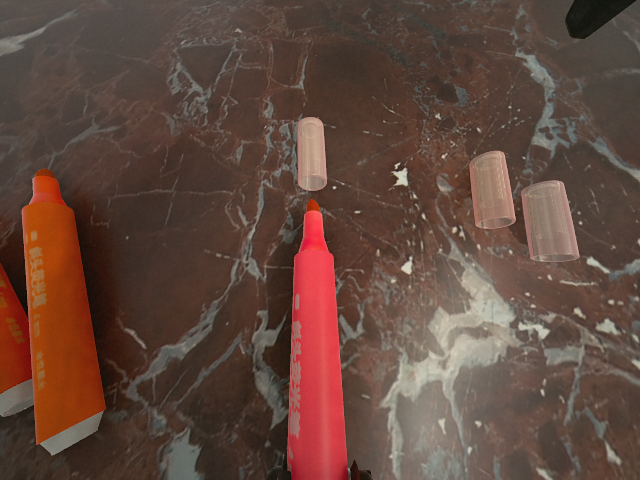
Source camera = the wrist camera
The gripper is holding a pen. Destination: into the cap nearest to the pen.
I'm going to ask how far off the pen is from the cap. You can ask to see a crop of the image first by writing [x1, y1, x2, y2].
[210, 90, 370, 250]
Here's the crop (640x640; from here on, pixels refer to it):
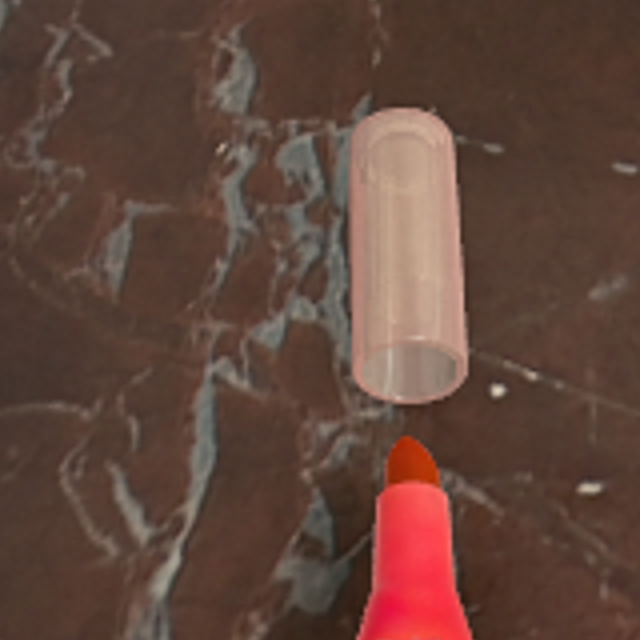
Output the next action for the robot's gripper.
Tilt the pen's back end 10° to the far side, pivoting on its leading end. Shift the pen 8.1 mm to the far side. Then guide it straight in.
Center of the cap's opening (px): (410, 373)
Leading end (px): (411, 449)
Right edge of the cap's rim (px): (455, 372)
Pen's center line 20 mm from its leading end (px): (414, 611)
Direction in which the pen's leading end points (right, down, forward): [-0.03, -0.88, 0.46]
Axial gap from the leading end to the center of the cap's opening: 15.0 mm
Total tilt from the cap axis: 10°
